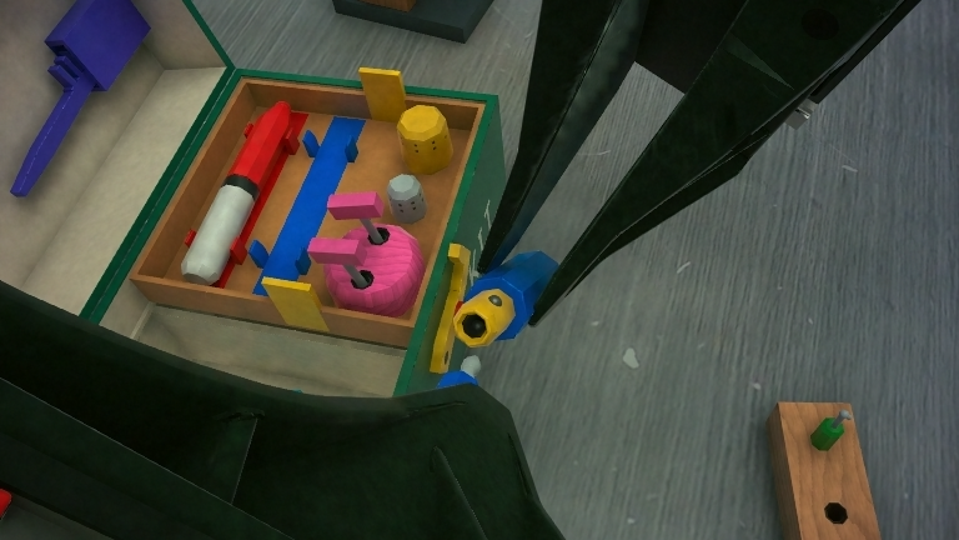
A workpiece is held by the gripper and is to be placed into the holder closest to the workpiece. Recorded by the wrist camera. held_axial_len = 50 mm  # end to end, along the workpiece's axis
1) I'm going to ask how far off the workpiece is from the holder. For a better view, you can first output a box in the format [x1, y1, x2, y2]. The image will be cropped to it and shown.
[400, 270, 530, 400]
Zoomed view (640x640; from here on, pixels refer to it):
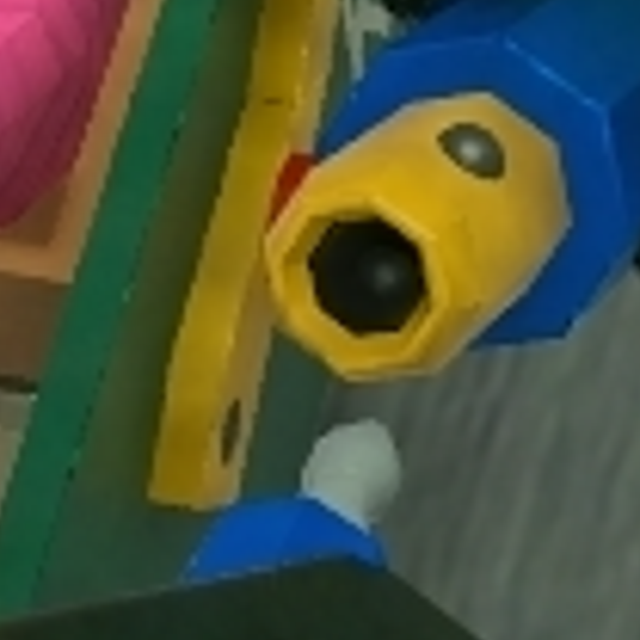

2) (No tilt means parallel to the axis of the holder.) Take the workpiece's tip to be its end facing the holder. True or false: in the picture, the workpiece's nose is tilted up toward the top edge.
True

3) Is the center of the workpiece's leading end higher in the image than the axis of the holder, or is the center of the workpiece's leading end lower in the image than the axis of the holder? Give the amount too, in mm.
lower, 5.7 mm

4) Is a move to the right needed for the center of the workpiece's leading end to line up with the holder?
no

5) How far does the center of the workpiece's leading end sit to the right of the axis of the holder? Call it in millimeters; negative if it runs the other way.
2.7

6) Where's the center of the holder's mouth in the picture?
(356, 282)

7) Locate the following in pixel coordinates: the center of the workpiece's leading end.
(372, 435)

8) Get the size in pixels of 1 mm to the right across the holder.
19.2

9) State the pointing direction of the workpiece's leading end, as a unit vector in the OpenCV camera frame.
[0.20, -0.29, 0.94]

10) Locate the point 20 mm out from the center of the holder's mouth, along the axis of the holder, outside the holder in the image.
(208, 417)

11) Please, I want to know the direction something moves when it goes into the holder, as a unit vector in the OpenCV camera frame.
[0.32, -0.23, 0.92]

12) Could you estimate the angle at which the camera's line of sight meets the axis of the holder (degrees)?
26 degrees

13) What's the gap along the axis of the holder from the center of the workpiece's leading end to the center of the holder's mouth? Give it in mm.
5.4 mm

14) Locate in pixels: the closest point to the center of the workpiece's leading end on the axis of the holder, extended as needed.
(319, 316)

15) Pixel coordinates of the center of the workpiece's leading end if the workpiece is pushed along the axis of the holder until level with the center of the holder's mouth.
(408, 398)
